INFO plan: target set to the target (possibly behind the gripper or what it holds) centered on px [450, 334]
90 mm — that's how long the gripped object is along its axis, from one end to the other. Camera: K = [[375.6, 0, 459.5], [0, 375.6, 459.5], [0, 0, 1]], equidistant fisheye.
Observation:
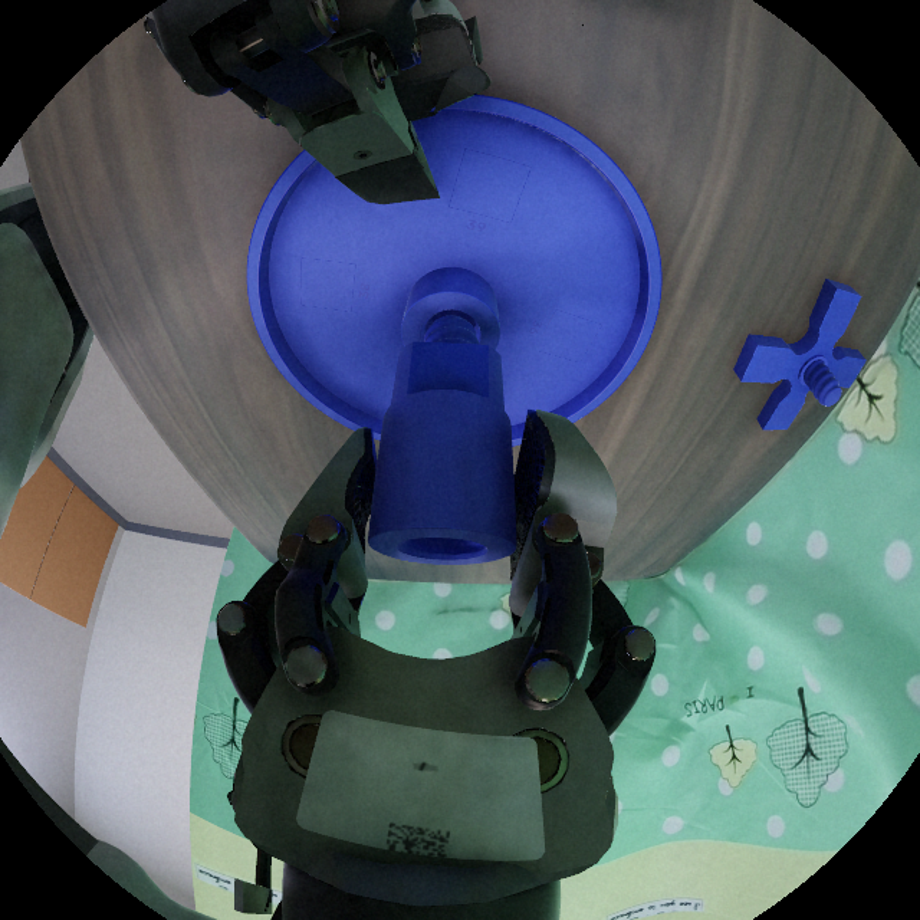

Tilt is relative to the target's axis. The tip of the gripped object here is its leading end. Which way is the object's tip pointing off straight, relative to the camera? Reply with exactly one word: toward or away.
toward
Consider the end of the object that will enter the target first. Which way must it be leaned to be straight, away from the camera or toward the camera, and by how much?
Away from the camera, 9°
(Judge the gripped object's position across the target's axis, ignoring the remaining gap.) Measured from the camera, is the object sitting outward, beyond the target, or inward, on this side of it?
Inward
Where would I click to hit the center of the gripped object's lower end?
[451, 329]
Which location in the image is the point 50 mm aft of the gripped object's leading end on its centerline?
[446, 431]
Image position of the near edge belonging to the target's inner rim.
[452, 309]
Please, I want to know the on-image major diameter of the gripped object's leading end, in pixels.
43 px
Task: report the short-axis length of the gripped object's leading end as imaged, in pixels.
31 px
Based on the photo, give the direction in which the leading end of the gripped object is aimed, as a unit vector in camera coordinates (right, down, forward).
[0.02, -0.88, 0.47]
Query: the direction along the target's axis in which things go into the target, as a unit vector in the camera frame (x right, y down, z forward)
[0.02, -0.80, 0.60]
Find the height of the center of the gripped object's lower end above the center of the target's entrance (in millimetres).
5 mm
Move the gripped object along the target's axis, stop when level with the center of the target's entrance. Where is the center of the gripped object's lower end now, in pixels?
[452, 323]
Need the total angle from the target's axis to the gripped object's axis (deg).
9 degrees
